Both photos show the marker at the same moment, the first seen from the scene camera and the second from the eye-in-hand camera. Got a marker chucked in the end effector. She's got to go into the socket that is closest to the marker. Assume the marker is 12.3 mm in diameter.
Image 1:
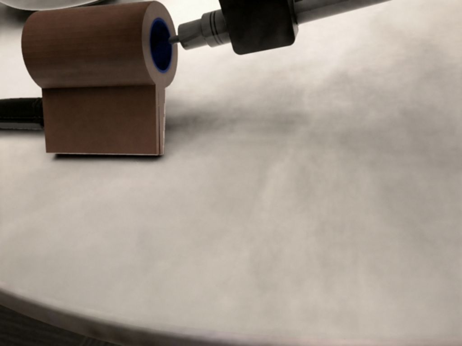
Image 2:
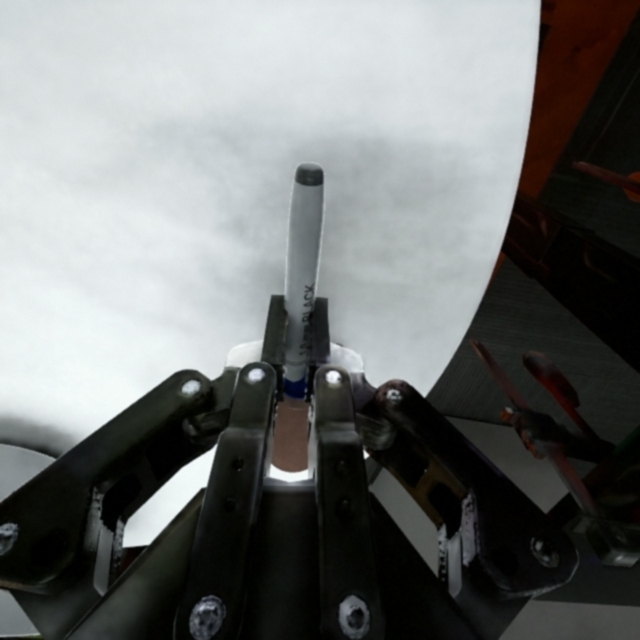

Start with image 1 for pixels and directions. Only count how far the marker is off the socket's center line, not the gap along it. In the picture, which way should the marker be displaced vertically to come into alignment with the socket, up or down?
Down

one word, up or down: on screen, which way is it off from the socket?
up

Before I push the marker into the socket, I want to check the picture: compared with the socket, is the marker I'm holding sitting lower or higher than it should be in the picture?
higher

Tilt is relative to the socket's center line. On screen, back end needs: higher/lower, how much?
Lower, 10°

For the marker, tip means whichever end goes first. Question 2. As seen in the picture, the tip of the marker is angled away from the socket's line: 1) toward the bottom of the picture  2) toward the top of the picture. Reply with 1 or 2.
1

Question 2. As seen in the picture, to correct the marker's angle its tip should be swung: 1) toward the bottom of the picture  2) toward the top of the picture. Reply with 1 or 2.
2

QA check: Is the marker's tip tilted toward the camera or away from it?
The tip is tilted 3° away from the camera.

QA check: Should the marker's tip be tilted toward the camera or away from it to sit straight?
The tip should be tilted 3° toward the camera.

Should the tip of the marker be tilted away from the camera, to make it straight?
No

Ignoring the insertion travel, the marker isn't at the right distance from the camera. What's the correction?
Bring it closer to the camera.

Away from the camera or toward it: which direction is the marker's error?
Away from the camera.
